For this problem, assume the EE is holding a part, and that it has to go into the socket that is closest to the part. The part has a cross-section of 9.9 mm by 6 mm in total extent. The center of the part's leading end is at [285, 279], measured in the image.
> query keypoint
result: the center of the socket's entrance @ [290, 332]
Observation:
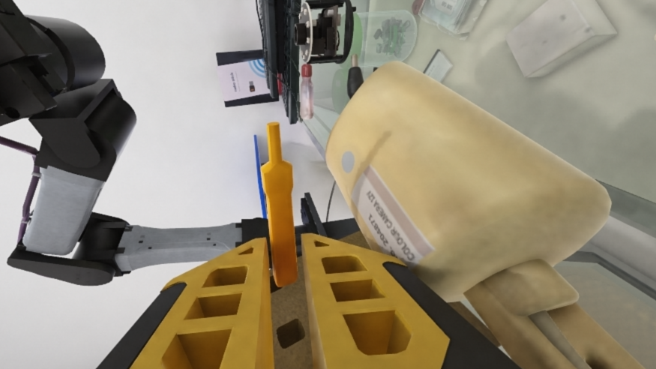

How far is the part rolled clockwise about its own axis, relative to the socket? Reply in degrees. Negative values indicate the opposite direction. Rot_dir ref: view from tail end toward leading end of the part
7
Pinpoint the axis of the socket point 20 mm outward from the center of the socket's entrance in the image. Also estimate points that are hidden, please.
[288, 312]
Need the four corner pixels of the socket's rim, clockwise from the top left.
[274, 329], [298, 316], [307, 336], [281, 350]
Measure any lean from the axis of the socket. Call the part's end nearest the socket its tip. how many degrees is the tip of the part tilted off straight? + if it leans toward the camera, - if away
+3°
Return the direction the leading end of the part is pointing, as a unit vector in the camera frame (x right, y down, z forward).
[0.06, 0.86, 0.50]
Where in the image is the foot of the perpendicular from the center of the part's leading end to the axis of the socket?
[287, 294]
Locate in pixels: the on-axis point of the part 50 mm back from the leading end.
[277, 181]
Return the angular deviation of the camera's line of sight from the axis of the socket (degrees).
21 degrees
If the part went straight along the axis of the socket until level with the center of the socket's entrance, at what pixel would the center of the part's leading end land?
[289, 318]
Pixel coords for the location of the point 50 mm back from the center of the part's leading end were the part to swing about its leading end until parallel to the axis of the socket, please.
[277, 186]
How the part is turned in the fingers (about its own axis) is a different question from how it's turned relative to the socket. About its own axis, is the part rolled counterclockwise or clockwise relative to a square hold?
counterclockwise
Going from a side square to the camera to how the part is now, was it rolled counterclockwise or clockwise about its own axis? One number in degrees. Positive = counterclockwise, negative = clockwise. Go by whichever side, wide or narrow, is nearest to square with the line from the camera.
13
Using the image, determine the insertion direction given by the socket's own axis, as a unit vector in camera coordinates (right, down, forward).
[0.05, 0.84, 0.55]
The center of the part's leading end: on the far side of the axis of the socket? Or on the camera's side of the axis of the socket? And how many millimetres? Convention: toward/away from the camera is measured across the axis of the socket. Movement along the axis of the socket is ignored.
far side, 6 mm
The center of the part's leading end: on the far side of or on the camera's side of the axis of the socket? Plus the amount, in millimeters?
far side, 6 mm
